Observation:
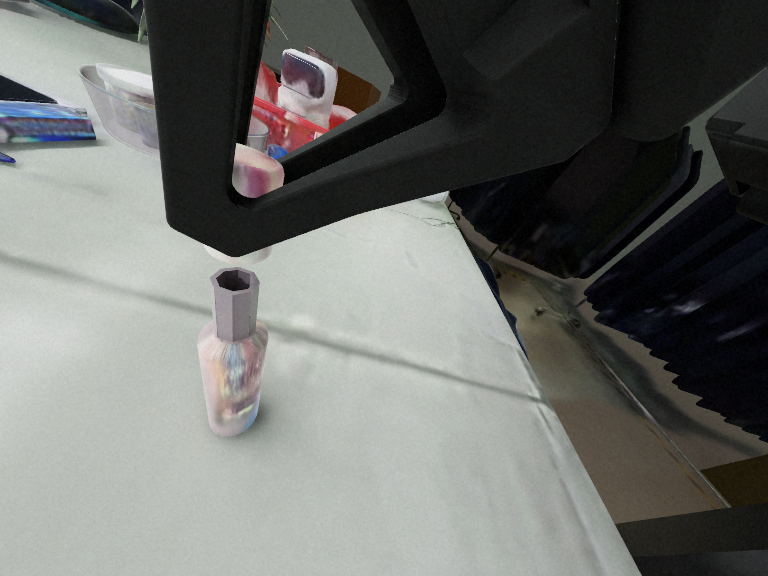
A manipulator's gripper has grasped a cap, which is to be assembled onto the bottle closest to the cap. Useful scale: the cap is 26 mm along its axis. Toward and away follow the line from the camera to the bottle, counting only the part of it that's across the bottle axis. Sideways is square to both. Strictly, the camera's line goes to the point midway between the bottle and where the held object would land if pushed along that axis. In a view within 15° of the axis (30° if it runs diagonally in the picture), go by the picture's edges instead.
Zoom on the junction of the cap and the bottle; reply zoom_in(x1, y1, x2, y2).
zoom_in(100, 140, 360, 400)
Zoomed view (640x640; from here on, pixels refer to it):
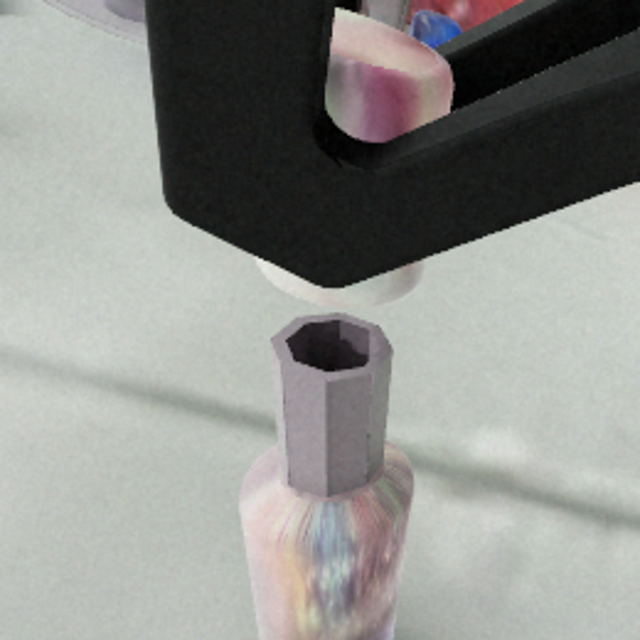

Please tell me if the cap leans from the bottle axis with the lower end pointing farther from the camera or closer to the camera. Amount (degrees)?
0 deg

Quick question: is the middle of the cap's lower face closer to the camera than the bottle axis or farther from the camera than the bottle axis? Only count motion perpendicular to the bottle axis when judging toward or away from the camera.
farther

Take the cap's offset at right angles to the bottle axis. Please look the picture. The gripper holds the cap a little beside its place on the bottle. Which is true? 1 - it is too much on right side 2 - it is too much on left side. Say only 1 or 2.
1

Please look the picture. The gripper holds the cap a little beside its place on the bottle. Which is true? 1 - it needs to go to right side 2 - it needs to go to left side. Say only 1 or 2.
2

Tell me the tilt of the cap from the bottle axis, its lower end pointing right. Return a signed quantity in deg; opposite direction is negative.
-2

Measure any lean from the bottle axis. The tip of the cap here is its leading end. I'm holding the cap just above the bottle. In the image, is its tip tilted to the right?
No

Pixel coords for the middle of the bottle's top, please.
[334, 344]

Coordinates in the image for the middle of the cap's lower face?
[344, 267]

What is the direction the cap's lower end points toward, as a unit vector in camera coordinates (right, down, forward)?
[-0.40, 0.73, 0.56]

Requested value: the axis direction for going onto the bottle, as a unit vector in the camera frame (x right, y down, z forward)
[-0.38, 0.73, 0.58]

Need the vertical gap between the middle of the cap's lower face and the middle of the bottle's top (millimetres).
9.5 mm

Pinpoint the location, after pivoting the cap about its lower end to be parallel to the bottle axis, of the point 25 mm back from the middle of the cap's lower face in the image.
[348, 44]

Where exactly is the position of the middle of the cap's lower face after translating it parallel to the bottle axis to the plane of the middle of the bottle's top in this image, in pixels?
[342, 329]
